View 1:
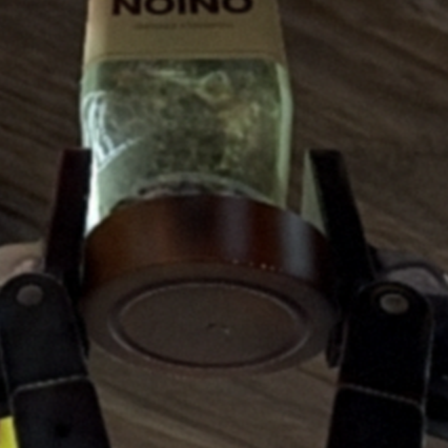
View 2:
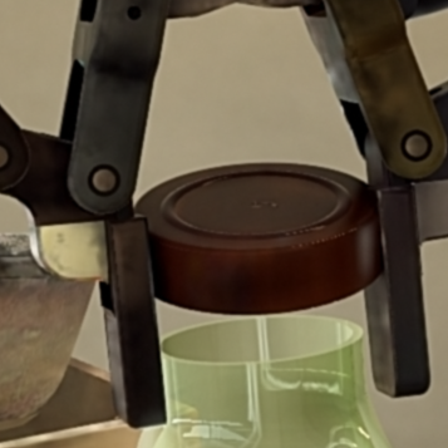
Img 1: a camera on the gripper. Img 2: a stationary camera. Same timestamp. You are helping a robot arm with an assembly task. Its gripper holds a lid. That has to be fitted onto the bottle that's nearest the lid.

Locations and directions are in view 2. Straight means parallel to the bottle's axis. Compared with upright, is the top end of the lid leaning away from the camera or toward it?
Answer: toward
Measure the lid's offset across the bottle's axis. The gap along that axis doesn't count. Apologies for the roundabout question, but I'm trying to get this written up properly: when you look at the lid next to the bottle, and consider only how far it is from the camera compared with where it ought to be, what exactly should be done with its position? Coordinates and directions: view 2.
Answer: Move it closer to the camera
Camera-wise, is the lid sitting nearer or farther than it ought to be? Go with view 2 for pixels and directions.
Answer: farther
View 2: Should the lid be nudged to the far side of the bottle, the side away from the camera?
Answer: No
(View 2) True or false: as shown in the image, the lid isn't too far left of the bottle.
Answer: True
